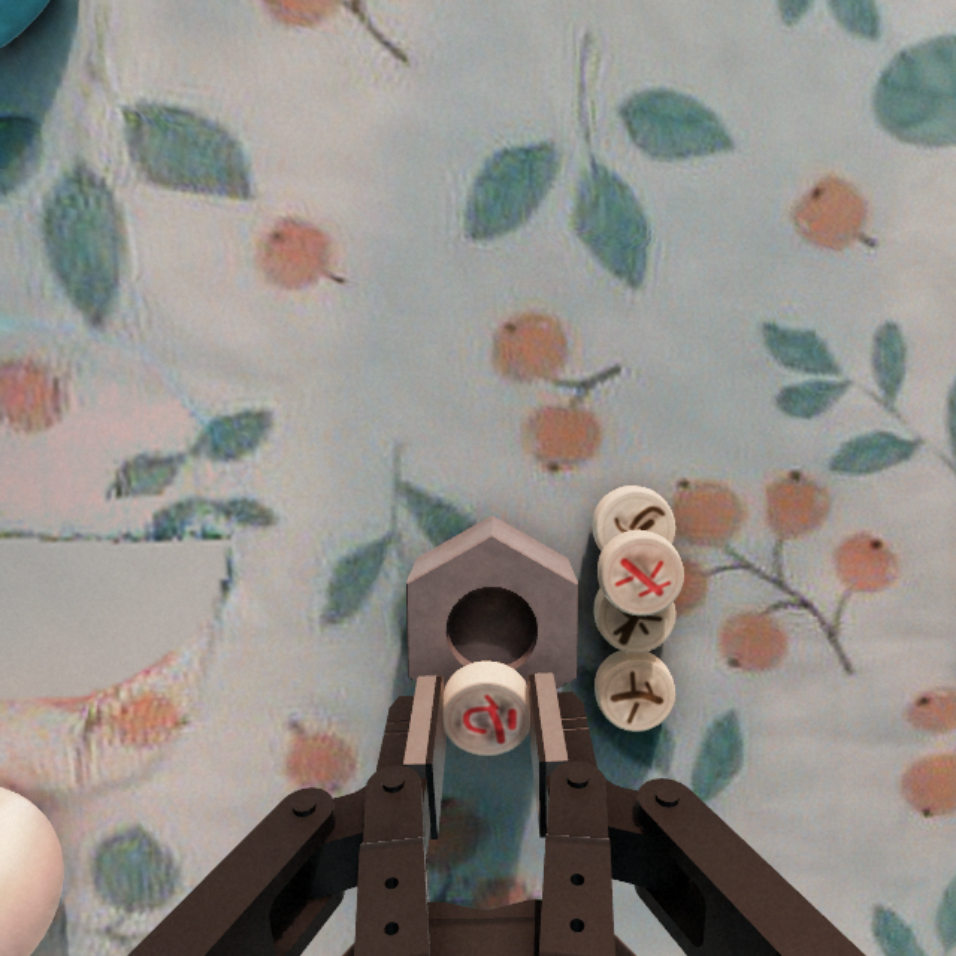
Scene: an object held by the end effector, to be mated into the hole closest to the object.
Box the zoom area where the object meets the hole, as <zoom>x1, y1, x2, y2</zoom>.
<zoom>310, 520, 630, 840</zoom>
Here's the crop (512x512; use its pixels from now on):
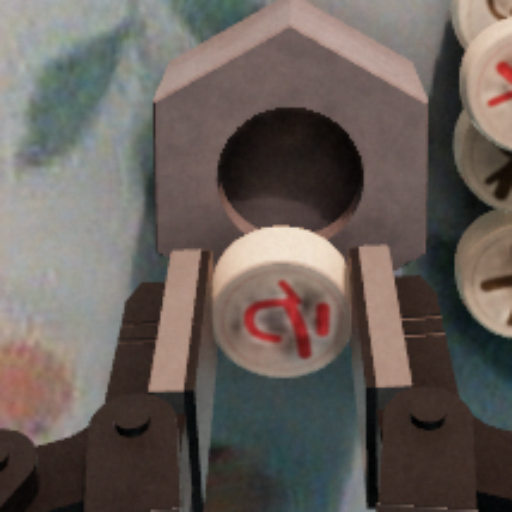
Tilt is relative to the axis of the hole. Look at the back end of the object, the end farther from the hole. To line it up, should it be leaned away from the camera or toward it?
Toward it
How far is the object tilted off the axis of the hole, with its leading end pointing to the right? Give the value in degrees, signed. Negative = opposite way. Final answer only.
-1
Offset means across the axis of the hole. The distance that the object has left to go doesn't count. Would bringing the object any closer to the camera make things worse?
No
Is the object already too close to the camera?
No
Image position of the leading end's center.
(281, 284)
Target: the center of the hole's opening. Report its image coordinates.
(290, 178)
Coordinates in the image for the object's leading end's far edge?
(280, 341)
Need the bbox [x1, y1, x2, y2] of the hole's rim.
[216, 107, 363, 249]
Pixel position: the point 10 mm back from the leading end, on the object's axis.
(281, 320)
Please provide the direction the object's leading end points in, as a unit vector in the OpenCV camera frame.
[0.01, -0.34, 0.94]
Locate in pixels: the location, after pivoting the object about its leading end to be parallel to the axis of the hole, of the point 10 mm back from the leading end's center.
(281, 309)
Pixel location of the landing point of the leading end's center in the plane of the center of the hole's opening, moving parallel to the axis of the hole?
(282, 272)
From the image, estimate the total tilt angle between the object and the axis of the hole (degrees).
12°
